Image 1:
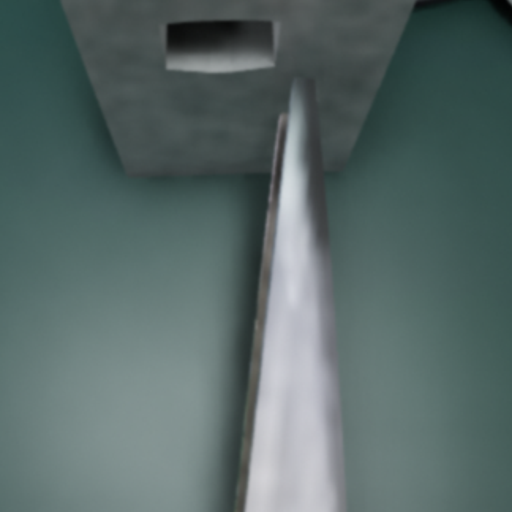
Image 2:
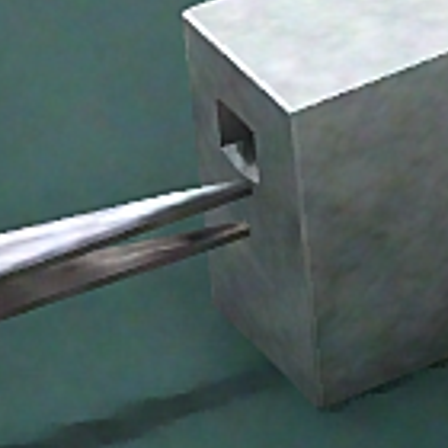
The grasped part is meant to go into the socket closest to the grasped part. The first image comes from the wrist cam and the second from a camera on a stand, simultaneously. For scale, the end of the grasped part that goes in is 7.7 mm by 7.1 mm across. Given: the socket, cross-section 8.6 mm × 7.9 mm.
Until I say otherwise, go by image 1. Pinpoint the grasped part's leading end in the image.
(296, 99)
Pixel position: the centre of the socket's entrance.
(220, 48)
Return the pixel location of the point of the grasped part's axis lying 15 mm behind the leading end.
(292, 284)
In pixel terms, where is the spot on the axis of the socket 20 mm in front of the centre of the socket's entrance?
(227, 316)
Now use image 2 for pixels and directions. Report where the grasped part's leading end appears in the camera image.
(248, 207)
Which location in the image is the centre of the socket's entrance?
(237, 142)
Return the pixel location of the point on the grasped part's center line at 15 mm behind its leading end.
(123, 243)
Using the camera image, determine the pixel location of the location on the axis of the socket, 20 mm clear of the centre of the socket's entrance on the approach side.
(77, 204)
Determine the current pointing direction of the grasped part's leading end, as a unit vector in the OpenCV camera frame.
[0.92, -0.26, 0.28]
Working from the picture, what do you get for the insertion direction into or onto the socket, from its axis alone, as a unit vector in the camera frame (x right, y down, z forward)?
[0.89, -0.34, 0.31]
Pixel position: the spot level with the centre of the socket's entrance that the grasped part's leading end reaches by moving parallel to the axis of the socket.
(267, 199)
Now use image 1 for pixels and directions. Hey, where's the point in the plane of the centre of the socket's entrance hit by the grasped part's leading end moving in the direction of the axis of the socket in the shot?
(294, 73)
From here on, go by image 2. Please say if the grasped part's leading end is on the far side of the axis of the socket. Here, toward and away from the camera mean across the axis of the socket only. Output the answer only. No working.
No
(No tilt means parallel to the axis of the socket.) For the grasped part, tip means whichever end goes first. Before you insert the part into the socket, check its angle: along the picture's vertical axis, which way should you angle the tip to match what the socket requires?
Up
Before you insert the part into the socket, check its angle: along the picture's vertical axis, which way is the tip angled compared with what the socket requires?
Down
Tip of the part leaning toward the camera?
Yes
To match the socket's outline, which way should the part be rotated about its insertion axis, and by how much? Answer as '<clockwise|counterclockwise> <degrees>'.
counterclockwise 6
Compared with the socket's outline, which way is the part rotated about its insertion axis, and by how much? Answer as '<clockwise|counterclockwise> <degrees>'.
clockwise 6
